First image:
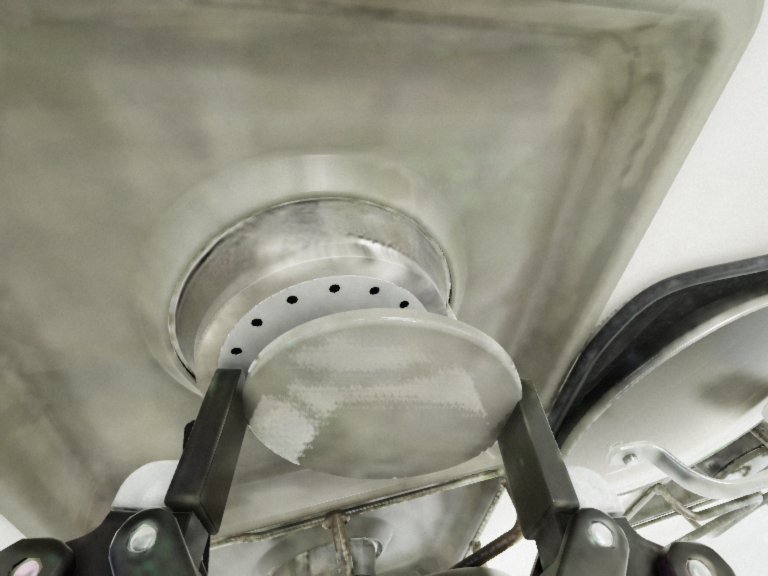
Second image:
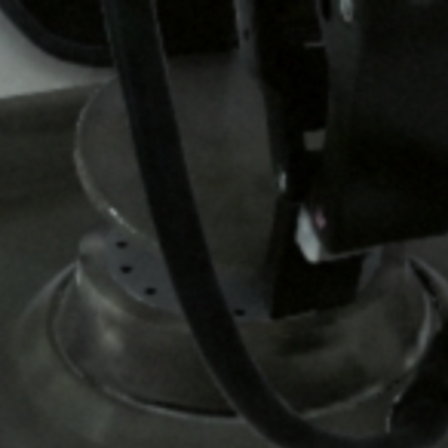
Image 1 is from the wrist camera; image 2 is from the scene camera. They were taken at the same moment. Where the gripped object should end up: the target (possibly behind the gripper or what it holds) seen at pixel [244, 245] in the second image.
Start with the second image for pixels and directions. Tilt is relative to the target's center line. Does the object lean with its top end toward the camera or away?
toward
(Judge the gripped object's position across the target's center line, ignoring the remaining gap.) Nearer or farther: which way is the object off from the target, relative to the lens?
Farther
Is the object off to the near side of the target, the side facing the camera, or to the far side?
far
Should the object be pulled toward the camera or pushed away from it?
pulled
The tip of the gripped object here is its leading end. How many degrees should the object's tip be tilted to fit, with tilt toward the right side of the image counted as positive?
8°
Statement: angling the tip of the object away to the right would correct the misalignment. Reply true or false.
true
